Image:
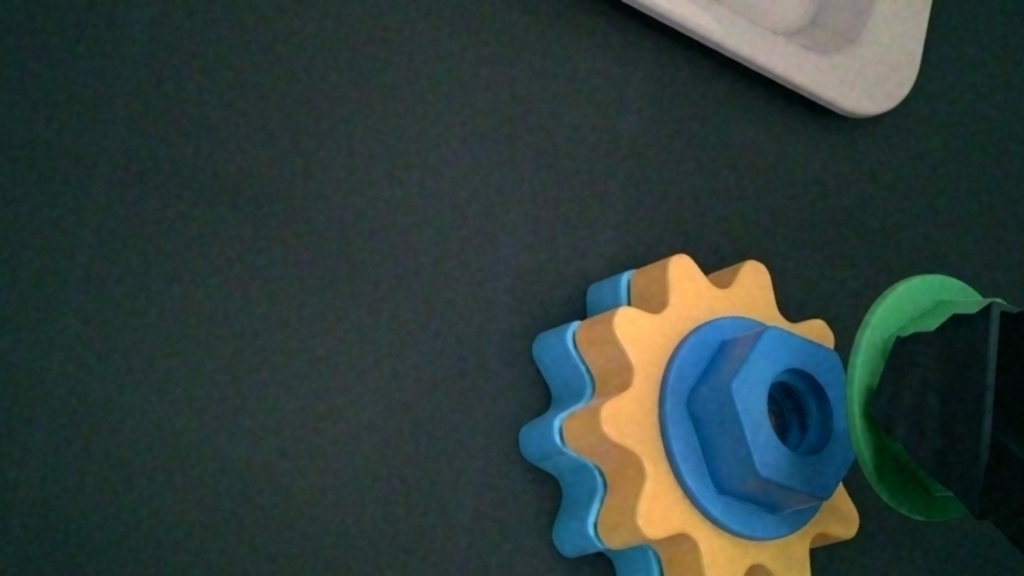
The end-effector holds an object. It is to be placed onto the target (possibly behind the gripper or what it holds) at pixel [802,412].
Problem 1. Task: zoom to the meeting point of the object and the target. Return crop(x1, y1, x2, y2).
crop(494, 46, 1024, 576)
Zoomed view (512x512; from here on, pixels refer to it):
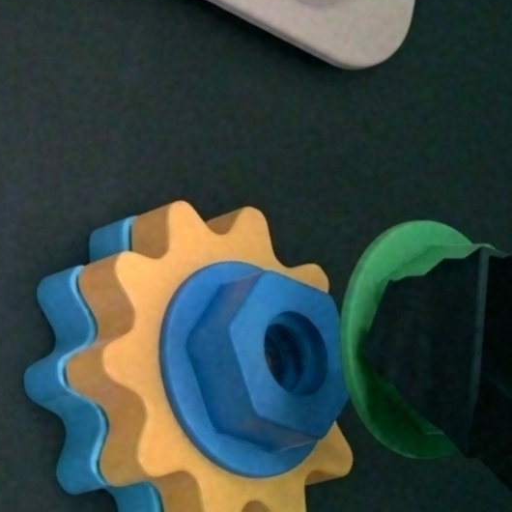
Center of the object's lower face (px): (418, 339)
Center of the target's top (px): (297, 354)
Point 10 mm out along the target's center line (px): (344, 340)
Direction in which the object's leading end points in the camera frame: [-0.64, 0.04, 0.77]
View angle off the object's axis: 49°
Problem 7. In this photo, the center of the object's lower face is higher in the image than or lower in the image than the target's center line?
Lower
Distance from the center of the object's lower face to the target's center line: 0.0029 m
